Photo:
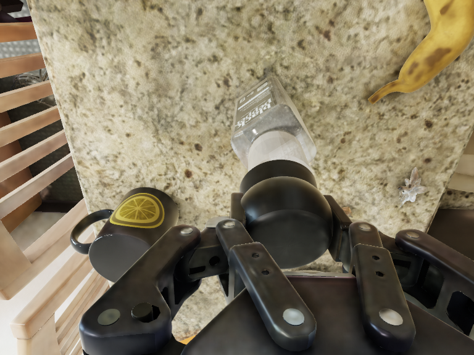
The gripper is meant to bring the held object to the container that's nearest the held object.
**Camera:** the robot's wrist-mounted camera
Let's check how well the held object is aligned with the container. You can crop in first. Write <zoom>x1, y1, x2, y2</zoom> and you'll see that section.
<zoom>200, 130, 340, 270</zoom>
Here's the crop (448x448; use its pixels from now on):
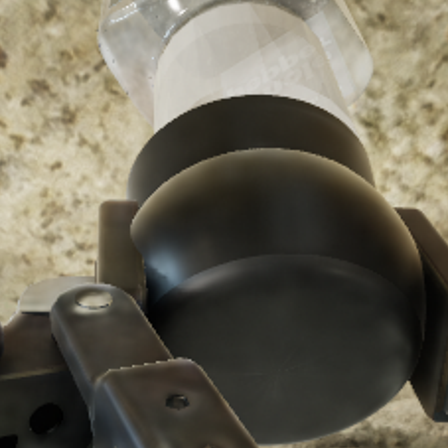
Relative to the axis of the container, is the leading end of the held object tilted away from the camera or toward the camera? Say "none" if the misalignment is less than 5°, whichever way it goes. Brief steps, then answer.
If it were straight, the held object would be seen about 33° from end-on
It's seen about 42° from end-on
Its tail end leans 42 - 33 = 9° away from the camera, so its leading end points toward the camera
Final answer: Toward
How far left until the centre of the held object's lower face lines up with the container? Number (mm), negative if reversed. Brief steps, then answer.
Leading end at (247, 193), container at (259, 174)
Gap along the axis ≈ 6.1 mm
Pushed straight on, it lands at (245, 177)
Its miss has a component of 14.1 px left
Scale that way ≈ 5.02 px/mm
Offset = 14.1 / 5.02 = 2.8 mm
Final answer: -2.8
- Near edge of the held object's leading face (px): (229, 95)
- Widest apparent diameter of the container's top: 211 px
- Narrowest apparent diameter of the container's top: 177 px
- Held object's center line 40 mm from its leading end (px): (274, 355)
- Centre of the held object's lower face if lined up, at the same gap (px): (262, 190)
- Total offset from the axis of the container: 2.8 mm
